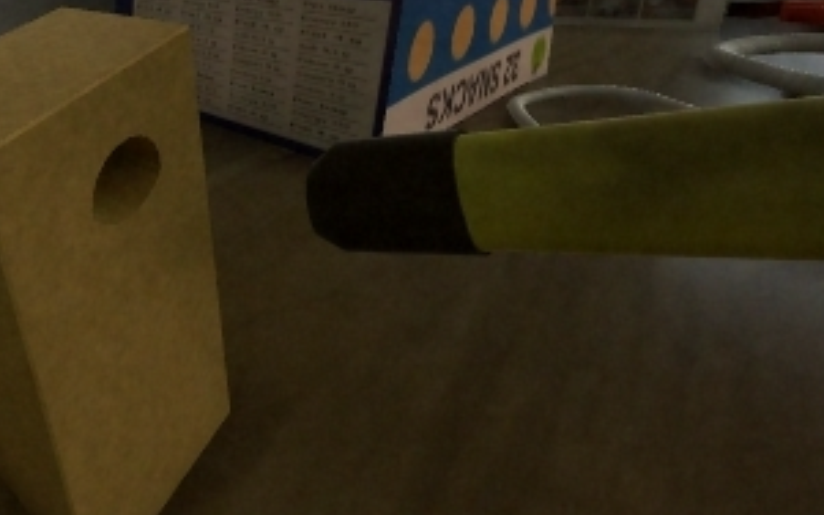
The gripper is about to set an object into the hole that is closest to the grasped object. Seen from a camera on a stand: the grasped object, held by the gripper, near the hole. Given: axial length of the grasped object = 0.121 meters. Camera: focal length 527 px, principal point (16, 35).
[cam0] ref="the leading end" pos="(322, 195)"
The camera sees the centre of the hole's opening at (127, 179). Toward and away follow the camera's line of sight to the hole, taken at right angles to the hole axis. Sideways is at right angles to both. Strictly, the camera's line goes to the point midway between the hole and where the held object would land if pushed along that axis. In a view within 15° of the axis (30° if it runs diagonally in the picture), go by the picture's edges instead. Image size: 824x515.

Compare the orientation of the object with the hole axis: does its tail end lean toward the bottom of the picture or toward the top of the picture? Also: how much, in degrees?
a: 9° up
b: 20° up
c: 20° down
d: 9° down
b
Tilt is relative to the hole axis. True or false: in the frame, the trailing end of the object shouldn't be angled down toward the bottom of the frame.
False
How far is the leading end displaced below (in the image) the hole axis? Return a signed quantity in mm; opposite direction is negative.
-7.2
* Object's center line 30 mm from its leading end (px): (775, 193)
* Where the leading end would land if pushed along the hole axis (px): (141, 132)
